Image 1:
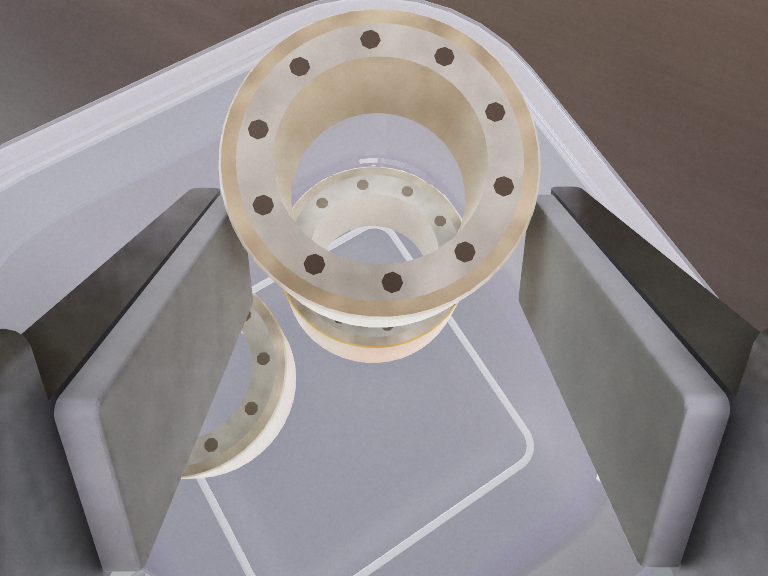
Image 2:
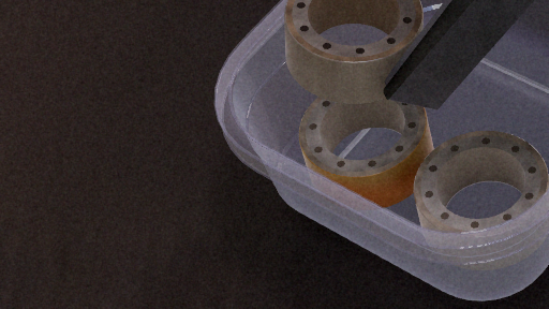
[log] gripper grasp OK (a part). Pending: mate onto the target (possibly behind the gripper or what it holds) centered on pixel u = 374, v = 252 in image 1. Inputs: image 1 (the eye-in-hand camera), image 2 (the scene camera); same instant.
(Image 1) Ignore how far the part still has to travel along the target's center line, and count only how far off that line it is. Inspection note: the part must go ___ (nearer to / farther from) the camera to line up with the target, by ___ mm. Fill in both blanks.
Farther from, 3.0 mm
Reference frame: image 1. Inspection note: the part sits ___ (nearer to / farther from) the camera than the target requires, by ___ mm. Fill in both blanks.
Nearer to, 3.0 mm
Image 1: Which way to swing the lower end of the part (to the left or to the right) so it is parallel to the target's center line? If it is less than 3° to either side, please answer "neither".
neither
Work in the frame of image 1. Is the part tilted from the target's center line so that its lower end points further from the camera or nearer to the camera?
further
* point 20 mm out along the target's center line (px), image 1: [377, 212]
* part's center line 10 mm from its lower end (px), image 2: [353, 31]
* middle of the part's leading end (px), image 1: [378, 196]
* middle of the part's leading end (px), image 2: [353, 55]
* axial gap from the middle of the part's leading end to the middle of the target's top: 32.3 mm
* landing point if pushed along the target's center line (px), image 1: [373, 265]
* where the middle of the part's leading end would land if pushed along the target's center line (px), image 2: [371, 122]
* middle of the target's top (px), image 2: [362, 125]
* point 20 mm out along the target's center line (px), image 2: [351, 84]
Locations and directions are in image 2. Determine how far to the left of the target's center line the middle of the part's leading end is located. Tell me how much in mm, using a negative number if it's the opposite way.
-3.0
